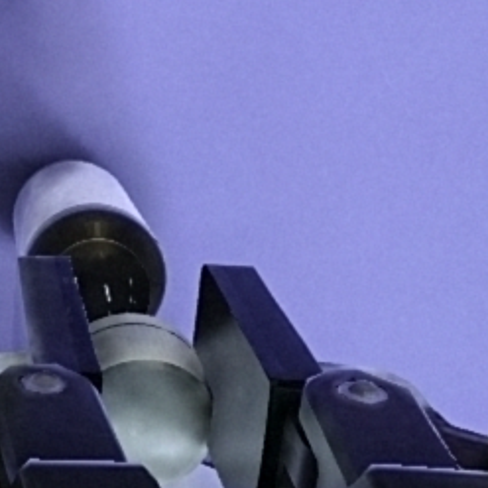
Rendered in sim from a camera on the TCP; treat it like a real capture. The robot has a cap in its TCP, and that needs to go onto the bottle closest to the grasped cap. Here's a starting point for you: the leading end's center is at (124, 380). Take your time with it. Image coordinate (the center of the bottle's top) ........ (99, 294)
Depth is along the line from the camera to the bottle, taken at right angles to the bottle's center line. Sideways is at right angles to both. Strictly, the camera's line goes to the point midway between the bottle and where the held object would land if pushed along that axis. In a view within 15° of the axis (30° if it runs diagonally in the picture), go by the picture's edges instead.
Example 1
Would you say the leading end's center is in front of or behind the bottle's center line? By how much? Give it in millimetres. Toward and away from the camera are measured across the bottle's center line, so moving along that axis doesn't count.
behind, 7.8 mm

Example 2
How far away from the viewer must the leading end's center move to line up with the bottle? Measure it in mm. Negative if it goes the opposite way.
-7.8

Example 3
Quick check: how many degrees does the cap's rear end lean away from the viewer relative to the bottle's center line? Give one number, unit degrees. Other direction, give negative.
+11

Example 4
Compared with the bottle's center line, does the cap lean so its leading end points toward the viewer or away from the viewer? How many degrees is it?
toward, 11 degrees

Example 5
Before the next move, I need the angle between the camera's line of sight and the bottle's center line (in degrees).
15 degrees

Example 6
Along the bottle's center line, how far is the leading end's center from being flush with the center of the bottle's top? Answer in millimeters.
20.5 mm

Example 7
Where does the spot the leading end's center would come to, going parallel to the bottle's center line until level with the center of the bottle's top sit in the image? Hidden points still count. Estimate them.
(110, 340)

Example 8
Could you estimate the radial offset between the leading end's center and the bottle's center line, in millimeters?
7.8 mm
